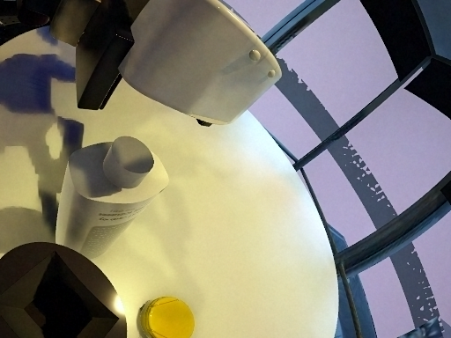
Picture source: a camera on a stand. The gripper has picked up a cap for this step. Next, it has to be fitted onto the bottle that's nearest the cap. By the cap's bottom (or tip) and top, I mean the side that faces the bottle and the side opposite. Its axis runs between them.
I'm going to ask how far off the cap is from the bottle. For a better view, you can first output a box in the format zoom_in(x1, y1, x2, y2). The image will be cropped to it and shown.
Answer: zoom_in(30, 0, 290, 260)
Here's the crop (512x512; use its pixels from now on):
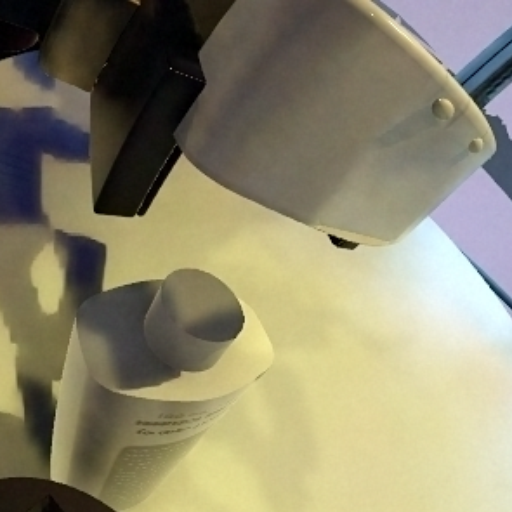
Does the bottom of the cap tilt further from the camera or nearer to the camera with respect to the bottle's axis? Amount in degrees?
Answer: Nearer, 2 degrees
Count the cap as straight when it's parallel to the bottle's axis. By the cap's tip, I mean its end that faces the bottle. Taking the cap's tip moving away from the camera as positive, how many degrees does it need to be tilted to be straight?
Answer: 2°
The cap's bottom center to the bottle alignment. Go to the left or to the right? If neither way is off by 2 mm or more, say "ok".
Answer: ok
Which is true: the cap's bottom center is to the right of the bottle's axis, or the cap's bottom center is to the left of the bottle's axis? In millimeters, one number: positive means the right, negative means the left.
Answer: 0.3
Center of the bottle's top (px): [204, 303]
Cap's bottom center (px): [304, 174]
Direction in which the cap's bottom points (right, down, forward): [-0.67, 0.61, 0.43]
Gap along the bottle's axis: 32.0 mm
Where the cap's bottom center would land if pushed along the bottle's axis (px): [205, 305]
